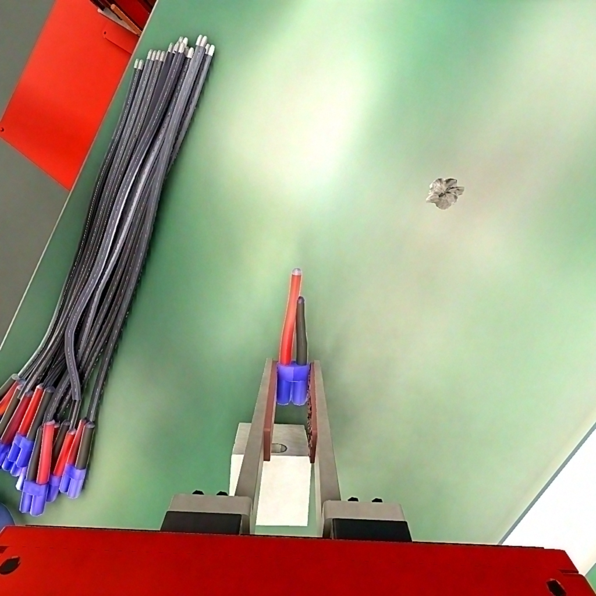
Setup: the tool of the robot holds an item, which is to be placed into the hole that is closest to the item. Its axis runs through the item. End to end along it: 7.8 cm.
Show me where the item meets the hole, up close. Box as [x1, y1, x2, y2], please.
[200, 320, 420, 540]
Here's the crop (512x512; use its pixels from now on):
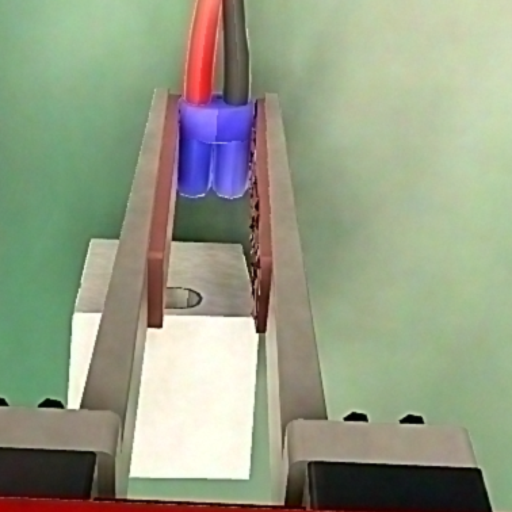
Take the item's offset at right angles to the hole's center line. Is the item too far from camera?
Yes
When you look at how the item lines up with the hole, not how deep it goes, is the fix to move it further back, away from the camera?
No
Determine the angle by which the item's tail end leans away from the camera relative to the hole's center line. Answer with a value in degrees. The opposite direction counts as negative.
-16
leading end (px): [211, 188]
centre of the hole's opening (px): [157, 297]
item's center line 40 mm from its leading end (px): [220, 39]
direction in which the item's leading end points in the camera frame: [-0.06, 0.95, 0.29]
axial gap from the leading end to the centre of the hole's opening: 24.0 mm
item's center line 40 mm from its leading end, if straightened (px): [221, 27]
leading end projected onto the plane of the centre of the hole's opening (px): [204, 285]
